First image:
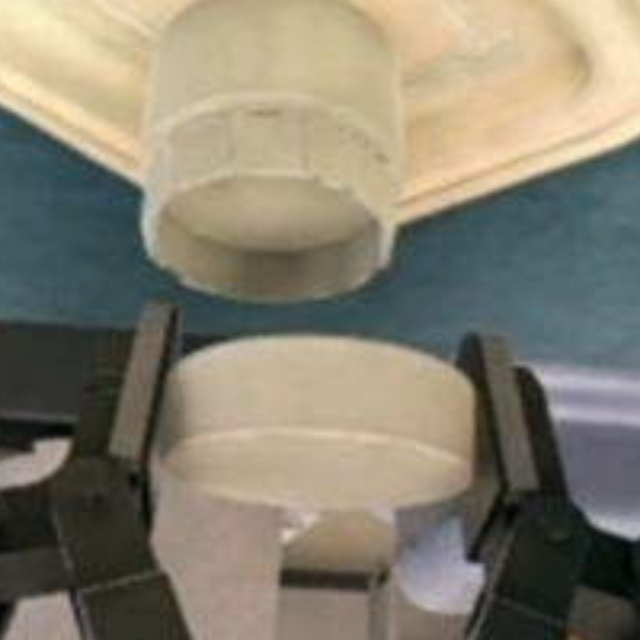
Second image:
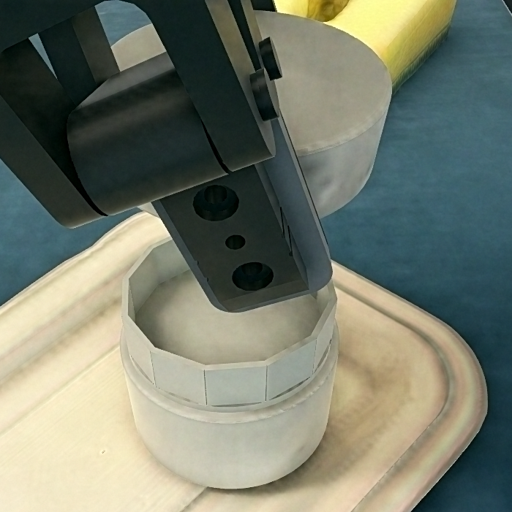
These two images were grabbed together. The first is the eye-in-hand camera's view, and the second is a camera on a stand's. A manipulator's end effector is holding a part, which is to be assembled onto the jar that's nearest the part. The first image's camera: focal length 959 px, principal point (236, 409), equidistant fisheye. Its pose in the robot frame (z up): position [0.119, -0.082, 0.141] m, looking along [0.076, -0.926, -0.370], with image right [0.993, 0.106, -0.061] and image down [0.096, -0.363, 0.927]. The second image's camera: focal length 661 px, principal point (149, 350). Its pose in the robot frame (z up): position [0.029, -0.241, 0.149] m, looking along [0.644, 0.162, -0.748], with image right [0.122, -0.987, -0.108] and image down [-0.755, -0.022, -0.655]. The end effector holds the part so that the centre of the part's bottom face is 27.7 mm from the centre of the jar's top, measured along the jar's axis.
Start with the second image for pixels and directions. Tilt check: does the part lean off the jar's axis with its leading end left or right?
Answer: Left
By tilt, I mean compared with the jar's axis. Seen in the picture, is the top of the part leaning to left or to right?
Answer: right
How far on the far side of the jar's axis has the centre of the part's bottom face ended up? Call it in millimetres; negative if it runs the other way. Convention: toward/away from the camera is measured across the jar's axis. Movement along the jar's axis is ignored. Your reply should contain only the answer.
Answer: 11.0
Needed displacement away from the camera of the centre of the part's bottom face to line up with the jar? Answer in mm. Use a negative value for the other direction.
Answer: -11.0
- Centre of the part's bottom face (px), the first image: (321, 390)
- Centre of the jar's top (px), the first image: (267, 243)
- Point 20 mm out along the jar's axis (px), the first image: (262, 340)
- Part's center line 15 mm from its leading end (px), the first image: (317, 473)
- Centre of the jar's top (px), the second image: (225, 287)
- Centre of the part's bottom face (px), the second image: (233, 148)
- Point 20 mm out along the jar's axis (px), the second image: (223, 214)
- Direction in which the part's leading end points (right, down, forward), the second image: [0.03, 0.65, 0.76]
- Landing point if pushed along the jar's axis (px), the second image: (235, 254)
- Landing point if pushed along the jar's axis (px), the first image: (324, 255)
